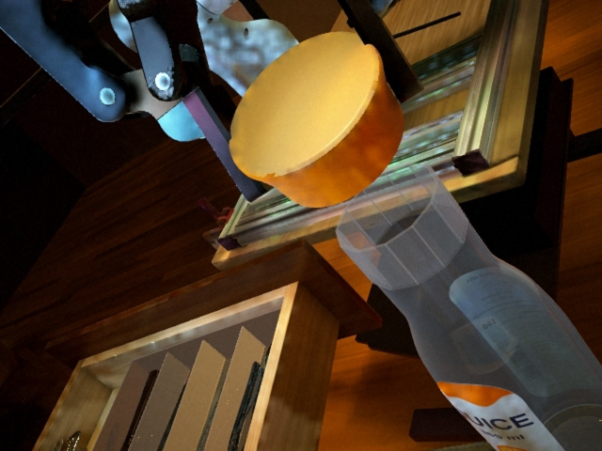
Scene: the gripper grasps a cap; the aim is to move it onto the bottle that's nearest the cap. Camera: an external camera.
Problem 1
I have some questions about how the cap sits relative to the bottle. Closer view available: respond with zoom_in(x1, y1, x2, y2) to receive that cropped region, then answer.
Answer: zoom_in(230, 80, 510, 360)
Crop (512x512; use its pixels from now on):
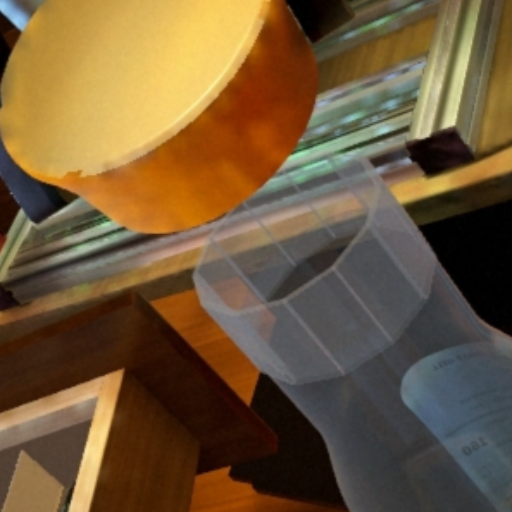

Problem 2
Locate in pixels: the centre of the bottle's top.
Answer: (283, 229)

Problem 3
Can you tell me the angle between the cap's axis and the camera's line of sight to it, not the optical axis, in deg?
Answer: 51 degrees

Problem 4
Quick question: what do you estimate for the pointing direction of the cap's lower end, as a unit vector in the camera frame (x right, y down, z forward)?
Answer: [0.56, 0.49, 0.67]

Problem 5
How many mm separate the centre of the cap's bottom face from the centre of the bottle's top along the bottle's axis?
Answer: 29 mm

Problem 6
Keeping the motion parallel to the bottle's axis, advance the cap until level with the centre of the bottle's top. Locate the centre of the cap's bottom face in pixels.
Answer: (290, 236)

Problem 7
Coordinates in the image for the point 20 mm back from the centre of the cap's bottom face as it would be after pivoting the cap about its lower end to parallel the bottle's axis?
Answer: (129, 34)

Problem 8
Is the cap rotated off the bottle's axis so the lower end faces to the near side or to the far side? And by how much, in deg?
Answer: Far side, 15 degrees

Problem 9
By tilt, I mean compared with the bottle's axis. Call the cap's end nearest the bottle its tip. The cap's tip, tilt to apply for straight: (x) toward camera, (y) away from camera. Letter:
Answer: x

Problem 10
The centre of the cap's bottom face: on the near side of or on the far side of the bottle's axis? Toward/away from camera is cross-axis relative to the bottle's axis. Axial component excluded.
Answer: Near side

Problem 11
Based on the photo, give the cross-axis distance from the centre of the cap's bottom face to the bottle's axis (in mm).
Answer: 3 mm
